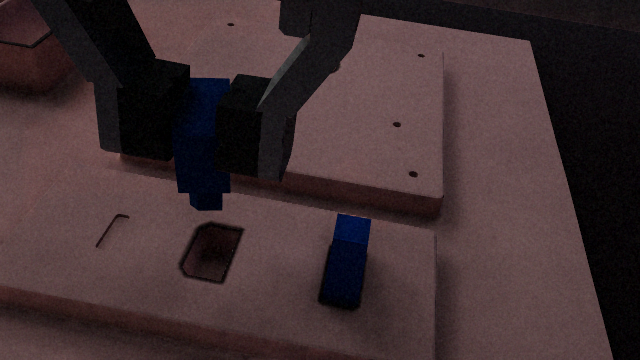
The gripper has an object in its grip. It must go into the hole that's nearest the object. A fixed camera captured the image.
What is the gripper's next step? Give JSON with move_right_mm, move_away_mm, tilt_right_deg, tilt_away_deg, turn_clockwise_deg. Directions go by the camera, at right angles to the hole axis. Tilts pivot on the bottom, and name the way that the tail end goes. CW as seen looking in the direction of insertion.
{"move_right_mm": 0.4, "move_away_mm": -0.1, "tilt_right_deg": 1, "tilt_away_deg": 5, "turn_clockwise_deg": 16}
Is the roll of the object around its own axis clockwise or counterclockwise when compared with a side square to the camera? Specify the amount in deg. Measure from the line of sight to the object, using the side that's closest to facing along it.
Clockwise, 4°
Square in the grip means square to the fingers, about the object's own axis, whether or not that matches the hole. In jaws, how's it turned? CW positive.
-15°
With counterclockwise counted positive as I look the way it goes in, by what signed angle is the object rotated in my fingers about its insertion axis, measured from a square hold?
15°
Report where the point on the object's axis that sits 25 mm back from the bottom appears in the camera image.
(202, 107)
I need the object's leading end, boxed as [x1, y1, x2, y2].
[190, 163, 223, 210]
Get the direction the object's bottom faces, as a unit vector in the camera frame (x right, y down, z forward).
[-0.10, 0.71, 0.70]
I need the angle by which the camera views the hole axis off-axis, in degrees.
44°
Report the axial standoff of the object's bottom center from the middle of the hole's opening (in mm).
22.9 mm
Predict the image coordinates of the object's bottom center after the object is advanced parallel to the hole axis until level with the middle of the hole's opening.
(209, 249)
